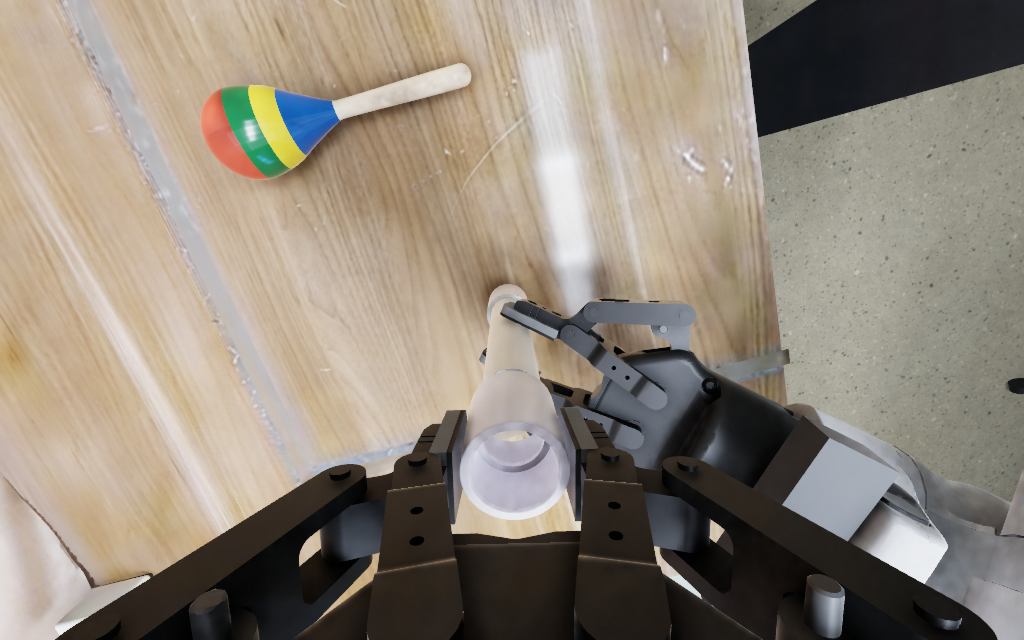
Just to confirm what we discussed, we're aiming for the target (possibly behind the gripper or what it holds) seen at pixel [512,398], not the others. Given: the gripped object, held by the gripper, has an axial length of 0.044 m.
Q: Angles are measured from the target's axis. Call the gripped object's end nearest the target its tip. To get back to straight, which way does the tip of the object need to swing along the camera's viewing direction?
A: Toward the camera
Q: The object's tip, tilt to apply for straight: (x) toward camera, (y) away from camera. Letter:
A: x
